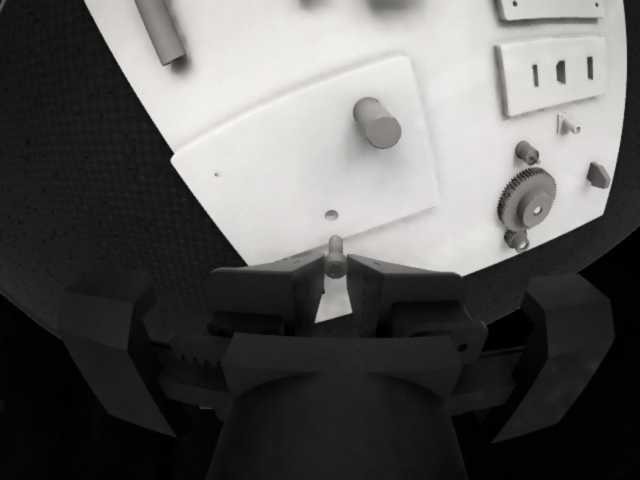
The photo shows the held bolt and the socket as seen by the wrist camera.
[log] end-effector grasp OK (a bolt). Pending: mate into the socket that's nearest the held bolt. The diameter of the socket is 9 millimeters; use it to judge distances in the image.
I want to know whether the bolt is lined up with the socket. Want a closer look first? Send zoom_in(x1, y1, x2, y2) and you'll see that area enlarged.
zoom_in(280, 170, 380, 270)
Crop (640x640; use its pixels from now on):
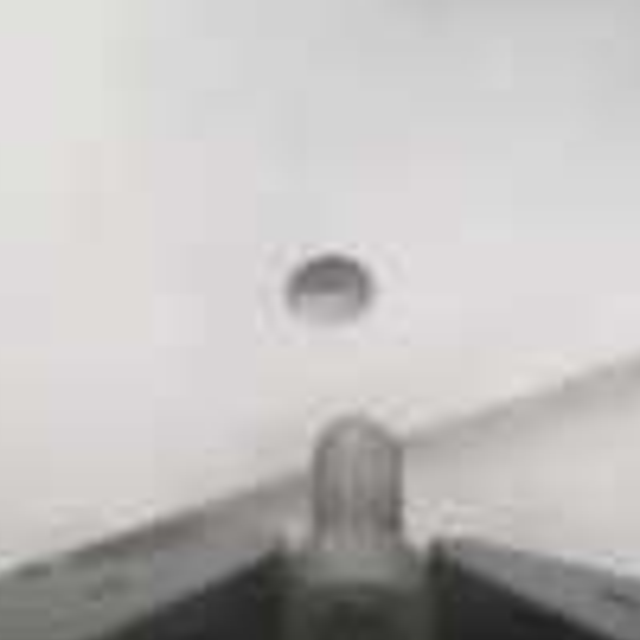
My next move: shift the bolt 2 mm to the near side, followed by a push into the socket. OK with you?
Not yet. Swing the bolt's tail end 5.2 degrees right and 8.5 degrees to the far side, pivoting on its leading end. Then make that move, and slide it straight in.
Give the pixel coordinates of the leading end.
(357, 452)
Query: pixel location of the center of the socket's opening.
(329, 293)
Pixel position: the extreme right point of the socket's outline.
(372, 286)
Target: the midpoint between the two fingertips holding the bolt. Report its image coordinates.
(372, 578)
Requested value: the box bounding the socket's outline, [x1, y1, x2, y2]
[287, 257, 372, 327]
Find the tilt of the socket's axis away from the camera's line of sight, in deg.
36.3 degrees
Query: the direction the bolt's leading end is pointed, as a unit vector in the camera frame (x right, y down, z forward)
[0.05, -0.55, 0.84]
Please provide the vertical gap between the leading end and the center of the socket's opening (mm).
23 mm
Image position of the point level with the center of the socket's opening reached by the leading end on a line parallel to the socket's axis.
(334, 306)
